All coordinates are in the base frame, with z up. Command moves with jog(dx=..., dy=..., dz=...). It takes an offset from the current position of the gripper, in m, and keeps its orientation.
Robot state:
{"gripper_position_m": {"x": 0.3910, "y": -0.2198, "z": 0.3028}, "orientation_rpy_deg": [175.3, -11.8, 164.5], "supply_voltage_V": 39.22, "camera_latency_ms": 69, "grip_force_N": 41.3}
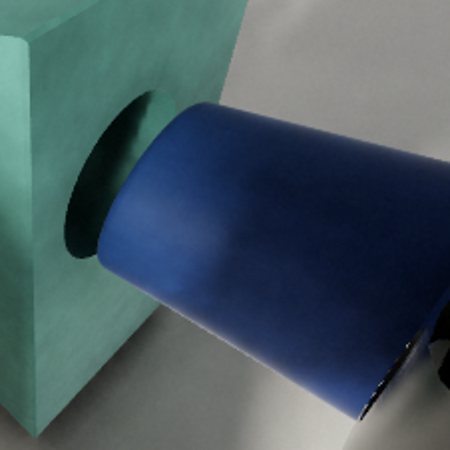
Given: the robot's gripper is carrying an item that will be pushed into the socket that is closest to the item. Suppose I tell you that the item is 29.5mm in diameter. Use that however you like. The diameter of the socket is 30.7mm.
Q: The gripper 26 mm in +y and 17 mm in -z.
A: jog(dx=0.0000, dy=0.0260, dz=-0.0170)
